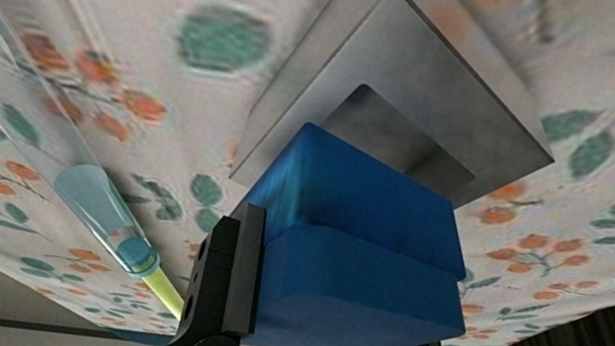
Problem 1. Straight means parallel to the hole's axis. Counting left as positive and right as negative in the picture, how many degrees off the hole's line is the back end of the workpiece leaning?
-4°
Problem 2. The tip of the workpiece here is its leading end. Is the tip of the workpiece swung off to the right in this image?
No.
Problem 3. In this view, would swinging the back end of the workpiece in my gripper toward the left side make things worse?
No
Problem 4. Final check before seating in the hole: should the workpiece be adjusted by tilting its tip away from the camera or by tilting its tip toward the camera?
It should be adjusted by tilting its tip 2° away from the camera.
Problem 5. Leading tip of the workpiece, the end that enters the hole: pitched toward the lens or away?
Toward the lens
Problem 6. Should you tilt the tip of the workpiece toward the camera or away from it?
away
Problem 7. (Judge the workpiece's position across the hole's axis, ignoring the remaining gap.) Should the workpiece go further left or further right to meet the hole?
right
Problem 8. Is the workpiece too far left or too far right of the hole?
left
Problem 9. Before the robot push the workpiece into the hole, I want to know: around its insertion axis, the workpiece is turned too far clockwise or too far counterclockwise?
Too far counterclockwise
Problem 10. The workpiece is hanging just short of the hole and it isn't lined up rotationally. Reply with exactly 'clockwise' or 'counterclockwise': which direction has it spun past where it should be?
counterclockwise
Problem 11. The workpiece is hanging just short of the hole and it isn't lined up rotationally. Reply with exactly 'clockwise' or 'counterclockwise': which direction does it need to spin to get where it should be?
clockwise
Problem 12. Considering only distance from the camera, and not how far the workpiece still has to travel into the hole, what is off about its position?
It is too close to the camera
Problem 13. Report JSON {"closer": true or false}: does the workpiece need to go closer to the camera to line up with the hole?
{"closer": false}
